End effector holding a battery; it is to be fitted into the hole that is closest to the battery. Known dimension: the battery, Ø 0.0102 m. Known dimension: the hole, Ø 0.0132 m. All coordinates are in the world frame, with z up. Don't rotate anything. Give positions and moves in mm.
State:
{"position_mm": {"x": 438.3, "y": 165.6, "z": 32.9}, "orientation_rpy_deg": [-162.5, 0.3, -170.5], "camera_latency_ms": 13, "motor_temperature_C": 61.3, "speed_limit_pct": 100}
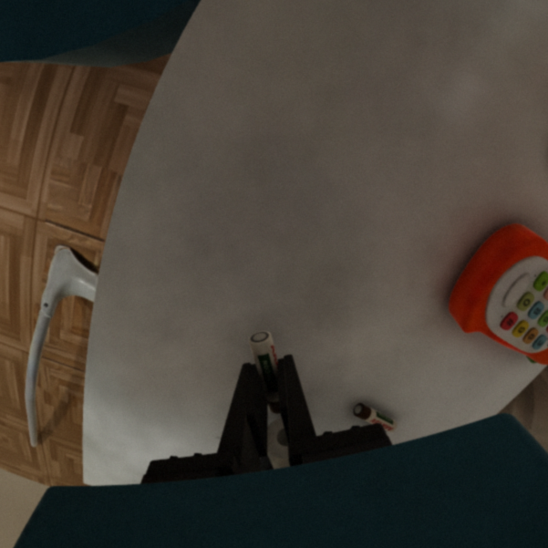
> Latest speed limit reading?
100%
